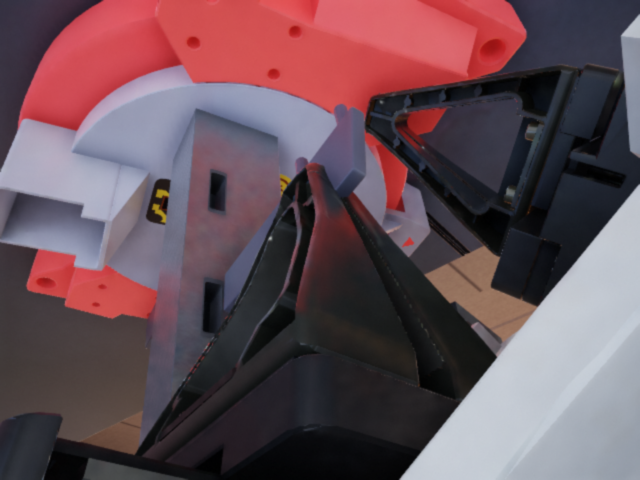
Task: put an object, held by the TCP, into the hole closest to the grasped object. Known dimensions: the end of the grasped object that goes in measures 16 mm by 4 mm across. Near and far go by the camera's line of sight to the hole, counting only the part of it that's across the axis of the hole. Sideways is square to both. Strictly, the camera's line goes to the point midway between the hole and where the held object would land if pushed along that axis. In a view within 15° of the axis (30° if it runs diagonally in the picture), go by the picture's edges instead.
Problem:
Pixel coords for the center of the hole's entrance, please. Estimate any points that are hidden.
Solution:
[212, 307]
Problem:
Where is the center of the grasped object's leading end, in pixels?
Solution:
[229, 294]
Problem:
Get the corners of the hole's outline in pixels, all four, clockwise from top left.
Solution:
[205, 281], [222, 285], [220, 334], [202, 331]
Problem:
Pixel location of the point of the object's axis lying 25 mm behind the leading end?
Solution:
[272, 239]
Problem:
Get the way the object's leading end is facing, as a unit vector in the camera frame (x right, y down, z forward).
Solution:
[-0.56, 0.65, 0.51]
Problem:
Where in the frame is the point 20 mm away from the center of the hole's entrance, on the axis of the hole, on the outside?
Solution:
[238, 270]
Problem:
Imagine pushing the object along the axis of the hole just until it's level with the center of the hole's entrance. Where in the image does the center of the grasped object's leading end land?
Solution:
[223, 303]
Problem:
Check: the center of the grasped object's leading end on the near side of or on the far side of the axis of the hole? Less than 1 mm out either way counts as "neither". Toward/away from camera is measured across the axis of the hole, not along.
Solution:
Far side
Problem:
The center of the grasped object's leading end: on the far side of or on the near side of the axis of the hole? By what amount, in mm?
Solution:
Far side, 3.5 mm
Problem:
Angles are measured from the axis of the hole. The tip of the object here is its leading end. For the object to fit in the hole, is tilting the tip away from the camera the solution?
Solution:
Yes
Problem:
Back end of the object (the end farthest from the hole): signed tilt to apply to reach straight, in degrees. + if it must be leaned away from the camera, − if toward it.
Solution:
-10°
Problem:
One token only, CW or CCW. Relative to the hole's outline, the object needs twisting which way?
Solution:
CCW
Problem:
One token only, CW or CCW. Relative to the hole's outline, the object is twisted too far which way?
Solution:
CW
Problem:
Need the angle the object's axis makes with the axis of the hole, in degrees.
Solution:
10 deg
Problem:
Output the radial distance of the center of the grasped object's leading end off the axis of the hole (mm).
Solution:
4.0 mm
